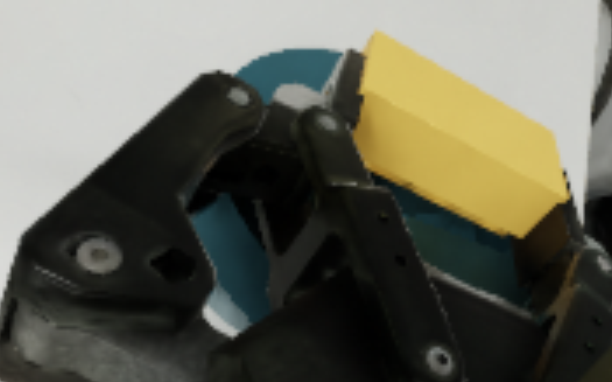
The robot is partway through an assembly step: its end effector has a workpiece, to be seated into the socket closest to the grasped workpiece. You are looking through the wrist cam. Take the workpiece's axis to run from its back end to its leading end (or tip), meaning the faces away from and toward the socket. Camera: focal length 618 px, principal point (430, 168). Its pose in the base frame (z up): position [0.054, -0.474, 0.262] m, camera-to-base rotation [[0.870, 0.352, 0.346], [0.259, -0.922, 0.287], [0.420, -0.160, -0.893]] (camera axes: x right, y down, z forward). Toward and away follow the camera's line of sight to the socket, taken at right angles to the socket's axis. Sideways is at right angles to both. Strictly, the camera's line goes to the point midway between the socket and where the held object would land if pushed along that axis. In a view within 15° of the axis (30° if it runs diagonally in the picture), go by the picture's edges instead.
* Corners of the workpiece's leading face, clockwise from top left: (344, 98), (502, 182), (507, 240), (330, 151)
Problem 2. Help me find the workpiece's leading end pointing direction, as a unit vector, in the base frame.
[-0.05, -0.59, -0.81]
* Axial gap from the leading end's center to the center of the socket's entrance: 7 mm
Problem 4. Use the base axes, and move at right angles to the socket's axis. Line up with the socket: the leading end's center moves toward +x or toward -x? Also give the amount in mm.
+x, 1 mm
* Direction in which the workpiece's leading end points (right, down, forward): [-0.53, 0.65, 0.54]
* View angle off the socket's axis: 56 deg
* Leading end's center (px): (425, 168)
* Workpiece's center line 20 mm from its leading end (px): (463, 122)
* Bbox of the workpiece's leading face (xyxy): [330, 98, 507, 240]
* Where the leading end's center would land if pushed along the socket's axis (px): (413, 183)
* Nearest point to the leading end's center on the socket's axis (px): (427, 167)
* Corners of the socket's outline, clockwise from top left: (322, 107), (494, 183), (509, 255), (314, 179)
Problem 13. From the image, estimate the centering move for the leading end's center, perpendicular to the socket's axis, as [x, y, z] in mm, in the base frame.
[0.9, 1.0, -0.8]
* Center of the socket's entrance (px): (416, 181)
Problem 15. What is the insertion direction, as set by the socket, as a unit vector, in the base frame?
[-0.04, -0.60, -0.80]
